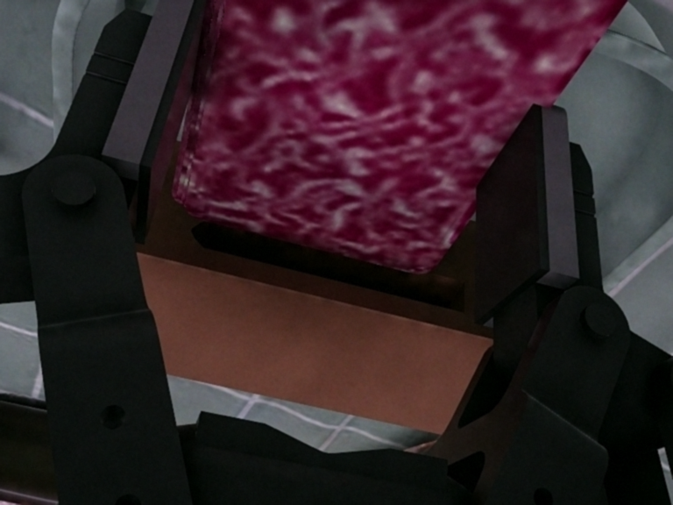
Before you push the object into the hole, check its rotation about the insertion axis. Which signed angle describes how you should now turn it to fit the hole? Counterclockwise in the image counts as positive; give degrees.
-2°

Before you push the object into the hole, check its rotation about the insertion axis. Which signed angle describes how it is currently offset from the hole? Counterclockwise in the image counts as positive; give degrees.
+2°

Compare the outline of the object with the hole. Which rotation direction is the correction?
Clockwise

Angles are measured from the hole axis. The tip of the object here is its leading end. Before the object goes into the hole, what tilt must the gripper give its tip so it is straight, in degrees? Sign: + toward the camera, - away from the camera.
+6°

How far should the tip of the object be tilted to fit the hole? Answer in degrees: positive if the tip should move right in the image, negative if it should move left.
+2°

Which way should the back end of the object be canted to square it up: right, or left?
It should be canted left.

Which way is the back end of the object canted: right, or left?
It's canted right.

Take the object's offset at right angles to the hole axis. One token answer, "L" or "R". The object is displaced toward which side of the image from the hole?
L
